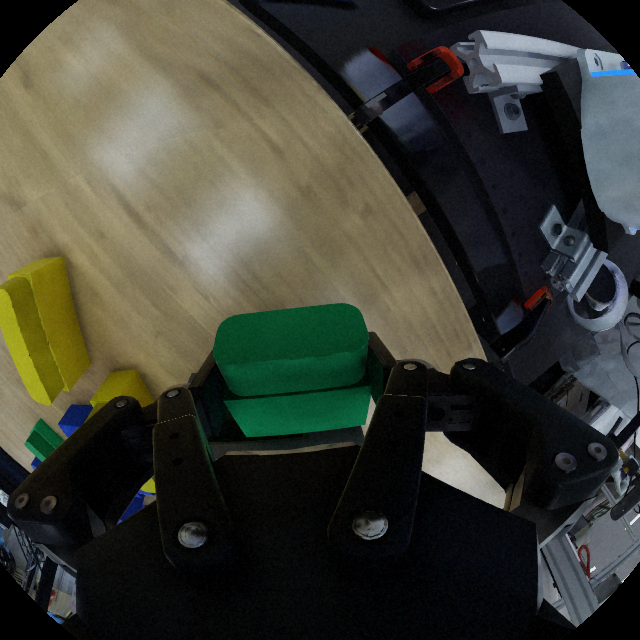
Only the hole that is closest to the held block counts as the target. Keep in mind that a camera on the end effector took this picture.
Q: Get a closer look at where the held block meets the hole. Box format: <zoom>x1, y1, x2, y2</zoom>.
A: <zoom>160, 190, 550, 580</zoom>
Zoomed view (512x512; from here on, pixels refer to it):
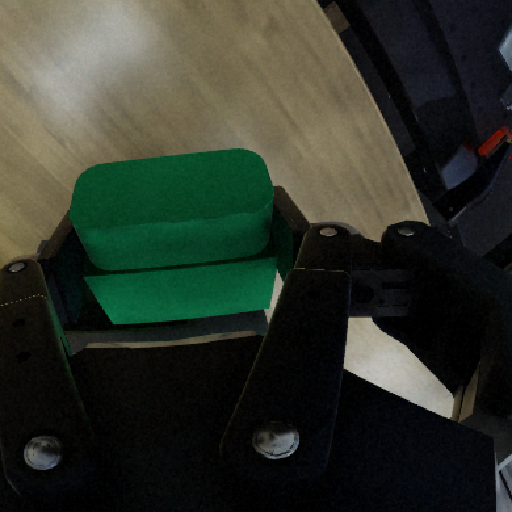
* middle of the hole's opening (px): (113, 301)
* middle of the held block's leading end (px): (187, 285)
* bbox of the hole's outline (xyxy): [40, 271, 187, 331]
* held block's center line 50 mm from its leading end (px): (172, 204)
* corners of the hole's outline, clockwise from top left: (55, 280), (183, 271), (187, 324), (40, 331)
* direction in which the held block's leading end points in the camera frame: [0.05, 0.74, 0.67]
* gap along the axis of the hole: 9 mm
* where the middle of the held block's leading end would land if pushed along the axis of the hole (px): (189, 299)
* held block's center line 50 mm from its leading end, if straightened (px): (173, 180)
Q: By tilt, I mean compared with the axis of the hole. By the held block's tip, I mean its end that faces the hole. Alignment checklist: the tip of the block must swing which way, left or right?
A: left
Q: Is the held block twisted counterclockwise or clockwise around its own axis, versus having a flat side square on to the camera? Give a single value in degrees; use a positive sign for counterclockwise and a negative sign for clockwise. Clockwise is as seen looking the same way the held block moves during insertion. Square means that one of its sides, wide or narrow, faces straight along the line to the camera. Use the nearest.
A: -6
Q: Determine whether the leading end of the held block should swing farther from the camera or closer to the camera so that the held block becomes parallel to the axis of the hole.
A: closer
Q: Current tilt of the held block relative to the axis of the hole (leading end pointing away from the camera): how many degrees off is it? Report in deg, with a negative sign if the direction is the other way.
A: 14
